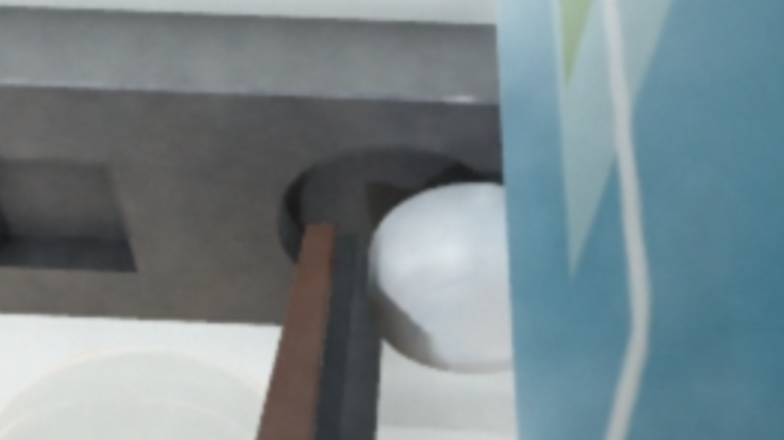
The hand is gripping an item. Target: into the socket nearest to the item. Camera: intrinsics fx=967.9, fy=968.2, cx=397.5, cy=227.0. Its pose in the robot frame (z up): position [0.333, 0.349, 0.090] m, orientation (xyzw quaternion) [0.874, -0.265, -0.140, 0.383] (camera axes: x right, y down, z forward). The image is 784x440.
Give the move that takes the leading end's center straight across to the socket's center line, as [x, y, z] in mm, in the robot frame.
[-10.8, 6.2, 0.0]

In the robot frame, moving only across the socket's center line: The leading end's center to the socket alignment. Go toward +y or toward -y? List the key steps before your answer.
Move to the right ≈ -12.5 mm, along [0.83, -0.56, 0.00]
Move away from the viewer ≈ 0.9 mm, along [-0.56, -0.83, 0.00]
y: -12.5 × -0.56 + 0.9 × -0.83 = 6.3 mm
So: +y

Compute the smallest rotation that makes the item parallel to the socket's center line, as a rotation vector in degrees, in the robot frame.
[0, 0, 0]

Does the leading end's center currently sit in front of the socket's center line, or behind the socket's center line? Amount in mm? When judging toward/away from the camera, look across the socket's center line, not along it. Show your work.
Leading end at (474, 254), socket at (393, 232)
Gap along the axis ≈ 5.0 mm
Pushed straight in, it lands at (473, 230)
Its miss has a component of 3.9 px toward the viewer
Scale that way ≈ 4.27 px/mm
Offset = 3.9 / 4.27 = 0.9 mm
So: in front, 0.9 mm

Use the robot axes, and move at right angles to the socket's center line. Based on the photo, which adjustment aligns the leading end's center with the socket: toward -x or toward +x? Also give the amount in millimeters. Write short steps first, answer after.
Move to the right ≈ -12.5 mm, along [0.83, -0.56, 0.00]
Move away from the viewer ≈ 0.9 mm, along [-0.56, -0.83, 0.00]
x: -12.5 × 0.83 + 0.9 × -0.56 = -10.9 mm
So: -x, 10.9 mm

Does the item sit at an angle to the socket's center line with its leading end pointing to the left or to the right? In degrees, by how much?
0°

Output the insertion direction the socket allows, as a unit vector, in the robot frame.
[0.00, 0.00, -1.00]

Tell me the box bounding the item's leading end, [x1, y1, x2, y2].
[370, 180, 580, 317]

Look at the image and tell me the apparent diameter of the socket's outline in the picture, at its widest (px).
236 px

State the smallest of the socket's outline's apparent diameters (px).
156 px

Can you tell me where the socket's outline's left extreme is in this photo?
(276, 229)

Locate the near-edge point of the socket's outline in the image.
(391, 145)

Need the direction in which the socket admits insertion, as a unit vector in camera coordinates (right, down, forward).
[0.04, -0.74, 0.67]

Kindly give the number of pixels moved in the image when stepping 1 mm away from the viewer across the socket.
4.2

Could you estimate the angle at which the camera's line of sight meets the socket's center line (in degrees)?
48°

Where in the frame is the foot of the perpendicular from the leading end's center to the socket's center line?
(392, 256)

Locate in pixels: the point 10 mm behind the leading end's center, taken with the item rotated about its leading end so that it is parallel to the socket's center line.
(474, 307)
